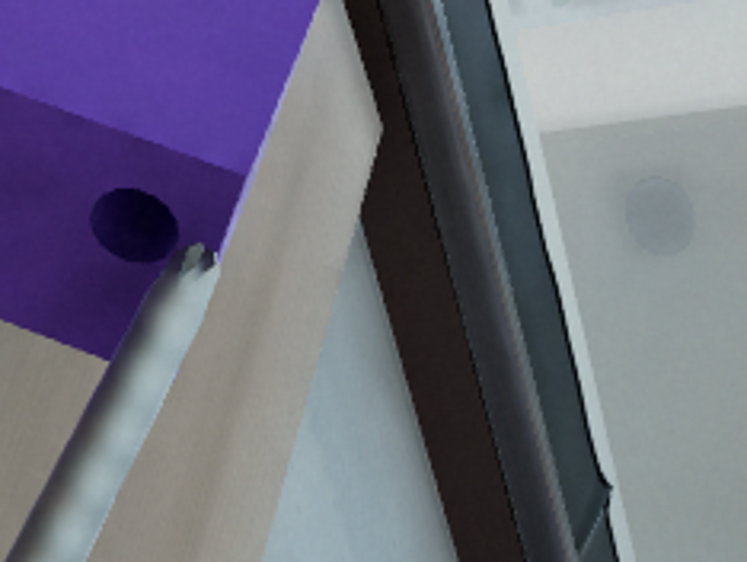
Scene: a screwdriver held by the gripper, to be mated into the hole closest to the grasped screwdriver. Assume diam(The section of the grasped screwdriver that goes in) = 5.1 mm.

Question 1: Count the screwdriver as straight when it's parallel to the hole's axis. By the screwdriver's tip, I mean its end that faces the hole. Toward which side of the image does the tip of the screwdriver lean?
Right
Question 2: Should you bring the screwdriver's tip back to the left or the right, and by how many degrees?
The left, 3°
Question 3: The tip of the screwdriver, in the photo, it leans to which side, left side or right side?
right
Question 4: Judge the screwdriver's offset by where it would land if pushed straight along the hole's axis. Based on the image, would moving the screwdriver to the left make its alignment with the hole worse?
No
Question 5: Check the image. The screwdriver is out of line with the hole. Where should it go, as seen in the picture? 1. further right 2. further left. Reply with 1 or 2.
2
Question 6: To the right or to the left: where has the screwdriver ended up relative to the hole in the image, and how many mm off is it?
To the right, 6 mm
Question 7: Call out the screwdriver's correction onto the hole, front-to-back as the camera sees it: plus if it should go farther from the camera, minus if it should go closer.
+4 mm
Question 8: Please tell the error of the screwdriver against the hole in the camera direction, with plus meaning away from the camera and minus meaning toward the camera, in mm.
-4 mm
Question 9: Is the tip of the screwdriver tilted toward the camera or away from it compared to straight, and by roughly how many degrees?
Toward the camera, 2°
